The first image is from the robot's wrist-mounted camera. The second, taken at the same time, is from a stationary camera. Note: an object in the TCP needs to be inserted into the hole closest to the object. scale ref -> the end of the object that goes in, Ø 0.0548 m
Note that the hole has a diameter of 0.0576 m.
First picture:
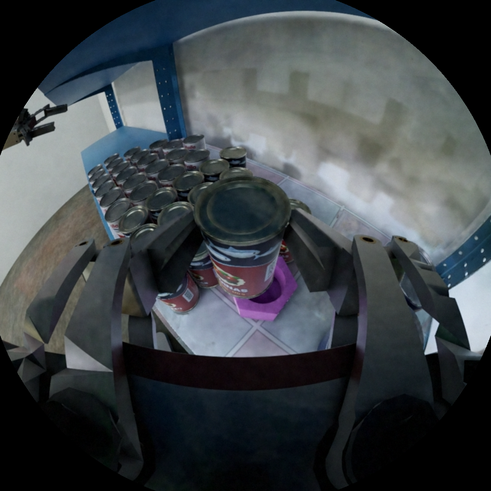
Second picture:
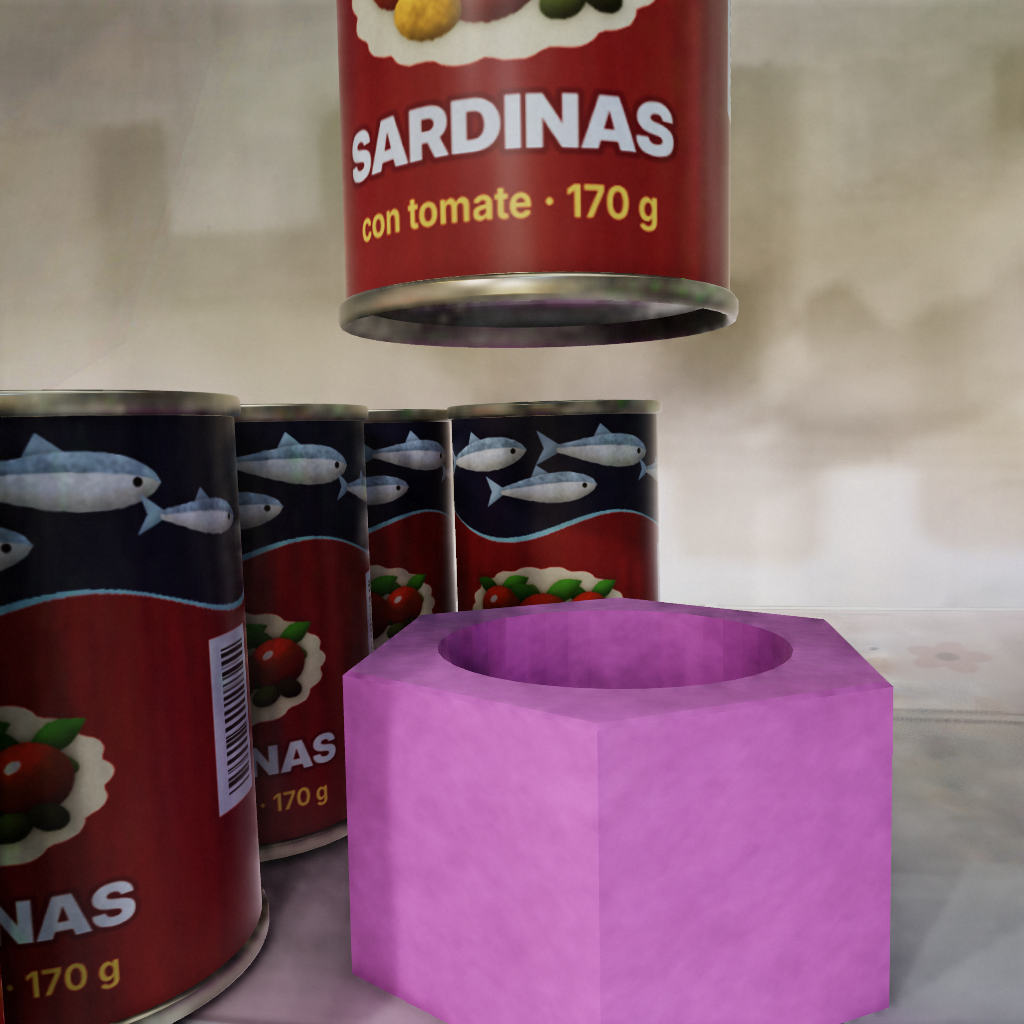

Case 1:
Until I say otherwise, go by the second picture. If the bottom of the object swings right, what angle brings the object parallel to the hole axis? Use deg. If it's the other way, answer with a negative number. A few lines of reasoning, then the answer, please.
Bottom at [537, 329]
30 mm back along its center line: [534, 108]
If it were straight, that would be at [533, 109]
The difference has a component of 0.5 px right
At about 7.25 px/mm, that's 0.5 / 7.25 = 0.1 mm
Its rear end leans asin(0.1 / 30) = 0° that way
Final answer: 0
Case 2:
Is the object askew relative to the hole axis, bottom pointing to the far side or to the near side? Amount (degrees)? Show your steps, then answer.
If it were straight, the object would be seen about 97° from end-on
It's seen about 97° from end-on
Its rear end leans 97 - 97 = 0°
Final answer: 0 degrees
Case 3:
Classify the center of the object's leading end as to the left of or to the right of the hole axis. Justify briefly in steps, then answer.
Bottom at [537, 329], hole at [611, 642]
Gap along the axis ≈ 49.1 mm
Pushed straight in, it lands at [542, 673]
Its miss has a component of 69.0 px left
Scale that way ≈ 6.45 px/mm
Offset = 69.0 / 6.45 = 10.7 mm
Final answer: left
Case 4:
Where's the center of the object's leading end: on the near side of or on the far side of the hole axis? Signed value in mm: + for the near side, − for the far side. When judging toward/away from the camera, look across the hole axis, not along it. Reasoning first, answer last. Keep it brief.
The second picture: bottom at [537, 329], hole at [611, 642]
The first picture: bottom at [245, 271], hole at [262, 281]
Let g be the gap along the axis, d the offset away from the second picture's camera, and s the offset to the right in the second picture
s ≈ -10.7 mm
In the second picture it looks 43.5 mm out along the axis: 0.98 g + 0.22 d + 0.01 s = 43.5
In the first picture it looks 6.2 mm out along the axis: 0.4 g + 0.84 d - 0.36 s = 6.2
Solving: g = 49.1 mm, d = -20.6 mm
Final answer: 20.6
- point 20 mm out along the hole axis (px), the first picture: [263, 274]
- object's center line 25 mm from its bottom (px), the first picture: [244, 258]
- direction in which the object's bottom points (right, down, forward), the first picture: [0.02, 0.56, 0.83]
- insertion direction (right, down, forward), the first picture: [0.01, 0.56, 0.83]
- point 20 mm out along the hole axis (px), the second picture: [610, 522]
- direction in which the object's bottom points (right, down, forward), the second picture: [0.02, 1.00, 0.08]
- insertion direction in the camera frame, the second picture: [0.02, 1.00, 0.07]
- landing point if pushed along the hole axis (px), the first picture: [245, 289]
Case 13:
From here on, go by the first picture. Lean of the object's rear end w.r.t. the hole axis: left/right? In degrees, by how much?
0 degrees
